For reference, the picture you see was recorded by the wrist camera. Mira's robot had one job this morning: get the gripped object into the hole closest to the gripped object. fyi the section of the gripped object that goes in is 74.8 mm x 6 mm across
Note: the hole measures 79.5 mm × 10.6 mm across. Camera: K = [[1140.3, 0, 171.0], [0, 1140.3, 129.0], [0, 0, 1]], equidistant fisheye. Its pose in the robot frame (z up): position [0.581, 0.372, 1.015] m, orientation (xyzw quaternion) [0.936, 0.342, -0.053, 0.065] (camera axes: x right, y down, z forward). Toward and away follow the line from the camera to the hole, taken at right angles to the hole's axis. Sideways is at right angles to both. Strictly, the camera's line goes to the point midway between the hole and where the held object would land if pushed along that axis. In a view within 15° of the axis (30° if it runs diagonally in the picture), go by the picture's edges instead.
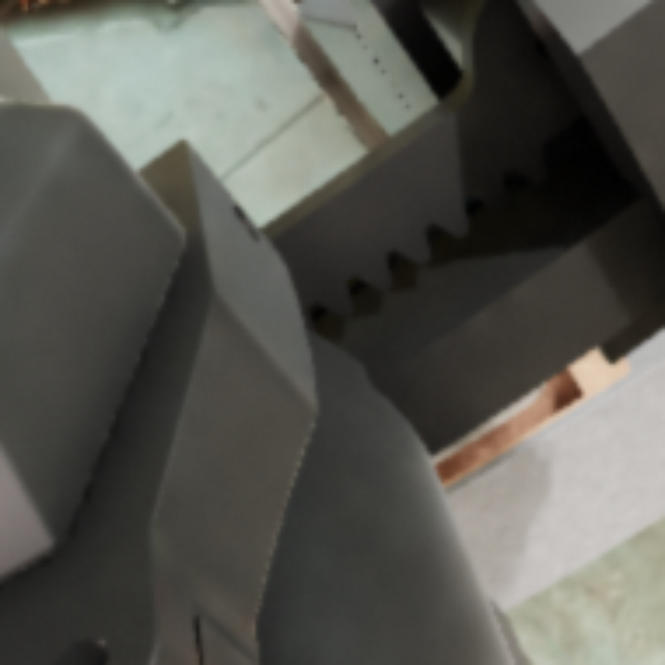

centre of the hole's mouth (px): (397, 487)
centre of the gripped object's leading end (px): (388, 481)
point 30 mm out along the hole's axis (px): (319, 395)
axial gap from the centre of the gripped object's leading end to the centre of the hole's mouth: 2.4 mm
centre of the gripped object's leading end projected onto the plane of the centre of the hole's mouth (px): (394, 488)
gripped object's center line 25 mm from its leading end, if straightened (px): (324, 405)
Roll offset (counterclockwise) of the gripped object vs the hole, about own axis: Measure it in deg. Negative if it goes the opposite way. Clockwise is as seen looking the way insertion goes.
-1
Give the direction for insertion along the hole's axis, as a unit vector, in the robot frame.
[0.88, -0.25, -0.41]
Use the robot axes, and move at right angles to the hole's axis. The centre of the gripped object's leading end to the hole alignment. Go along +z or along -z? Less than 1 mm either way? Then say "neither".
neither
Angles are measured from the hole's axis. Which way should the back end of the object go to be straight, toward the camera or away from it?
Toward the camera, by 4°.
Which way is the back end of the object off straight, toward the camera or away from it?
Away from the camera, by 4°.
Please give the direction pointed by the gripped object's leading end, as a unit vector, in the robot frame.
[0.91, -0.23, -0.36]
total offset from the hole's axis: 0.5 mm
